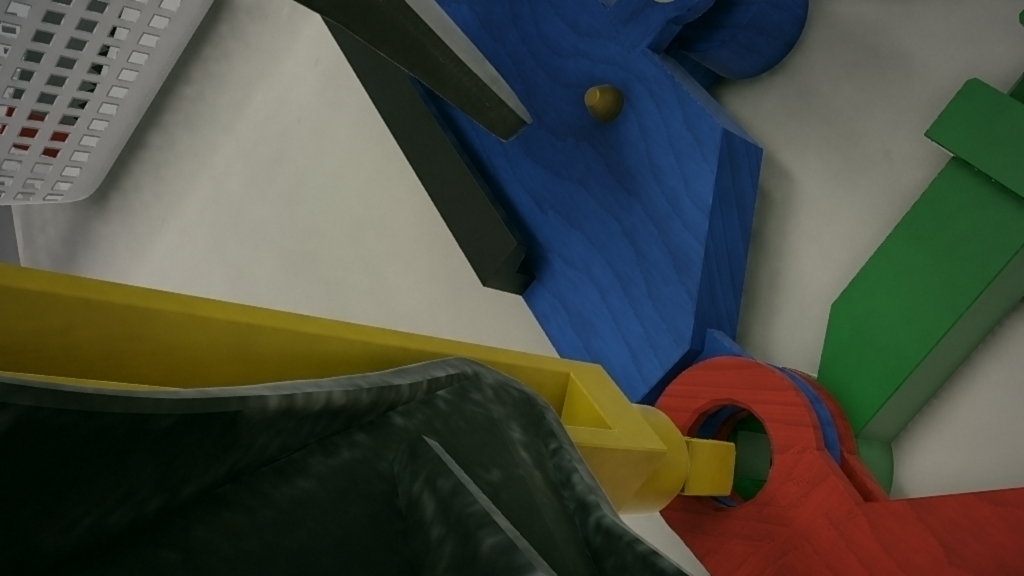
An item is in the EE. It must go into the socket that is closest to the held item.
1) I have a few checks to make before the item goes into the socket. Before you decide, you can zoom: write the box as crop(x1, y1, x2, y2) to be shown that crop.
crop(570, 266, 880, 576)
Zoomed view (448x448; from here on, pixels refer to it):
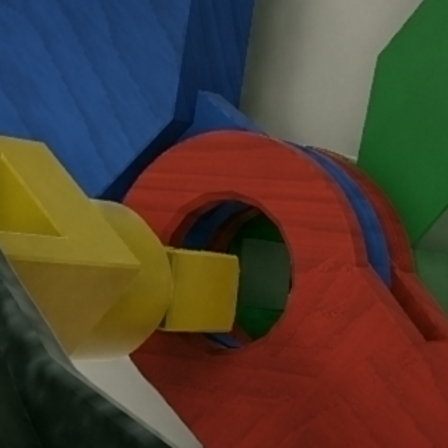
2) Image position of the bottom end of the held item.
[194, 286]
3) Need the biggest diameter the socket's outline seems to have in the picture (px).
156 px
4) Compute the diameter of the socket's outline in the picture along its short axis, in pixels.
133 px
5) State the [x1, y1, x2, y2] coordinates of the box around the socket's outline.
[157, 195, 290, 350]
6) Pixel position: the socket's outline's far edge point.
[156, 267]
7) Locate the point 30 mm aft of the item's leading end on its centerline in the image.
[41, 276]
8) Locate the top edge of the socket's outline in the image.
[225, 195]
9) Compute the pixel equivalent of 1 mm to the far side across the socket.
7.0
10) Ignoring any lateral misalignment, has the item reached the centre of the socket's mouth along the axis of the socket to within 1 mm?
No
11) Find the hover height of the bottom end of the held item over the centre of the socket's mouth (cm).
0.3 cm
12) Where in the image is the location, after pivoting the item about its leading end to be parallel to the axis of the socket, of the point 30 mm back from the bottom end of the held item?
[41, 273]
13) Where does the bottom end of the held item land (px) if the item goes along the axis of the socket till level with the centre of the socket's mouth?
[208, 287]
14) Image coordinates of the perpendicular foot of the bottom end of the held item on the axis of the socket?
[208, 271]
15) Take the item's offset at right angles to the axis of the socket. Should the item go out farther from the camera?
No
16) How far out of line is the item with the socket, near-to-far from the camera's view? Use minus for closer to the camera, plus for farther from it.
+2 mm
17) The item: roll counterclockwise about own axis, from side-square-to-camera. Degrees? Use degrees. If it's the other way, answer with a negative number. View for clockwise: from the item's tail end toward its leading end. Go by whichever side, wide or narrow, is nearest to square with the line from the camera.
-5
